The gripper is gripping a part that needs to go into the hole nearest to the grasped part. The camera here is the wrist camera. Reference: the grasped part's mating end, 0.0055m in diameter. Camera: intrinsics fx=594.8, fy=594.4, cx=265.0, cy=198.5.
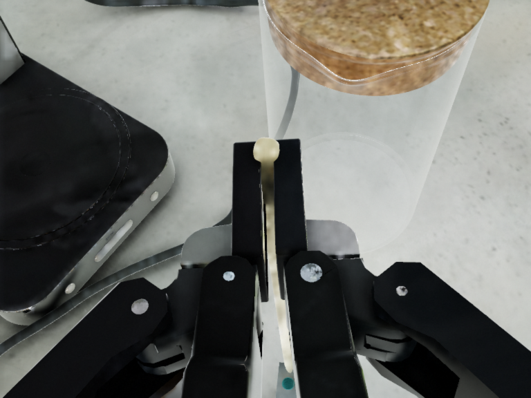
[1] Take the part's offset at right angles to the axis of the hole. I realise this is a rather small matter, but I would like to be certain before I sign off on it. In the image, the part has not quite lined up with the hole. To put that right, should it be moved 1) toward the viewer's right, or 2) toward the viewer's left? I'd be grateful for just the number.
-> 2

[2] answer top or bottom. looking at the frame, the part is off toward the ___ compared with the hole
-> top
